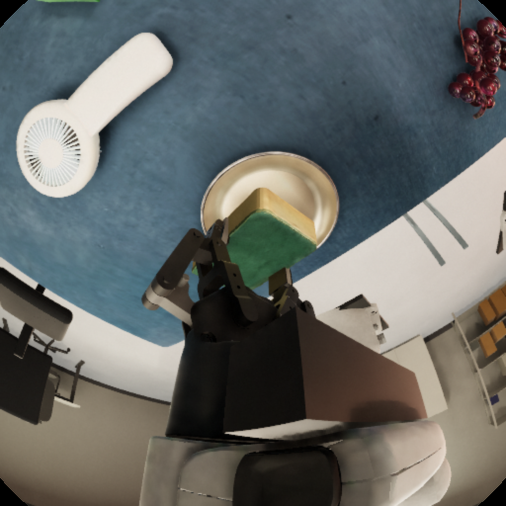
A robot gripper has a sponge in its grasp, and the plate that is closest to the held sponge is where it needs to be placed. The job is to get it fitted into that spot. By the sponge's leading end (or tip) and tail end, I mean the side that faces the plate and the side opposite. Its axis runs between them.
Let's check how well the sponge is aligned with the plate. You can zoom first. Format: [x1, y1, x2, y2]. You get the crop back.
[100, 60, 410, 370]
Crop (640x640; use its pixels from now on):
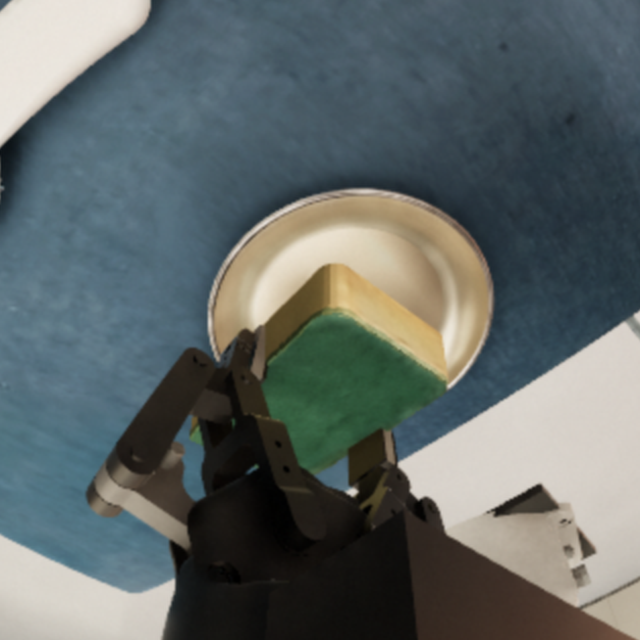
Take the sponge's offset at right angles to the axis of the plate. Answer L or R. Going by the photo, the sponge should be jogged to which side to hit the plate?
R
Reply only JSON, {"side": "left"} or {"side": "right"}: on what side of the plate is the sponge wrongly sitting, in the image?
{"side": "left"}
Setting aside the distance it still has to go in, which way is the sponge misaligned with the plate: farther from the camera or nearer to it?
Farther
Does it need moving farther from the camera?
No.
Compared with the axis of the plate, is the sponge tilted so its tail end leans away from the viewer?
yes
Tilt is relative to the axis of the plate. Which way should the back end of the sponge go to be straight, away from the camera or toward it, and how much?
Toward the camera, 7 degrees.
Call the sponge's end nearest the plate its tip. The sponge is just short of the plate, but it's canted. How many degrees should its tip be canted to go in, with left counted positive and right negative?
+6°
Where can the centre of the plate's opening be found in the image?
[355, 329]
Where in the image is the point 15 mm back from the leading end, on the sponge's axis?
[312, 391]
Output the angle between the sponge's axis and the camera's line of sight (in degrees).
48
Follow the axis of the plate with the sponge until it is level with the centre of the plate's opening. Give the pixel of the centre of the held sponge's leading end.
[311, 350]
